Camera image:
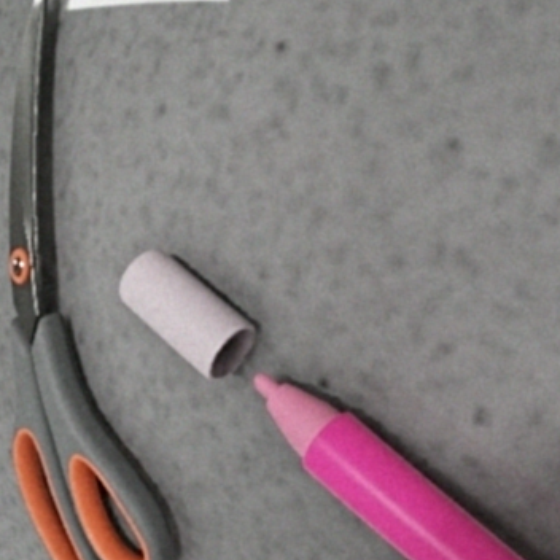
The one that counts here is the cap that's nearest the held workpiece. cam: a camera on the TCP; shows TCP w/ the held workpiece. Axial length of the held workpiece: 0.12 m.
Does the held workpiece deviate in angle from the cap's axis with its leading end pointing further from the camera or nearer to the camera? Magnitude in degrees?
4 deg further

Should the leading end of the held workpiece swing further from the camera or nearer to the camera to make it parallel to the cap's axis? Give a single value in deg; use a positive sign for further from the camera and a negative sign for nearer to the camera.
-4

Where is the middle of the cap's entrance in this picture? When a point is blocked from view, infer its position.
x=232, y=353

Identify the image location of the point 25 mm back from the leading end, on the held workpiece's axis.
x=334, y=446

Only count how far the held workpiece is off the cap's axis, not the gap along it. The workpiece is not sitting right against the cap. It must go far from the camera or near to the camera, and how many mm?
Far from the camera, by 1.6 mm.

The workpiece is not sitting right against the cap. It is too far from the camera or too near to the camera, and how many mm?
Too near to the camera, by 1.6 mm.

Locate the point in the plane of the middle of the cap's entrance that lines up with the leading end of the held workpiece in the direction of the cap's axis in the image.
x=229, y=353

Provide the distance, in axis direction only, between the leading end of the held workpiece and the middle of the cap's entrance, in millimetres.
9.9

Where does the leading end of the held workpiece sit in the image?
x=257, y=377

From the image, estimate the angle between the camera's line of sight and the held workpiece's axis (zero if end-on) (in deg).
65

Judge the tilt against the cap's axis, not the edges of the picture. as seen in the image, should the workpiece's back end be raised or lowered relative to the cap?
it should be raised.

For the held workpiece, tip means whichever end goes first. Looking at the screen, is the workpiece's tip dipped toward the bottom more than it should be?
No
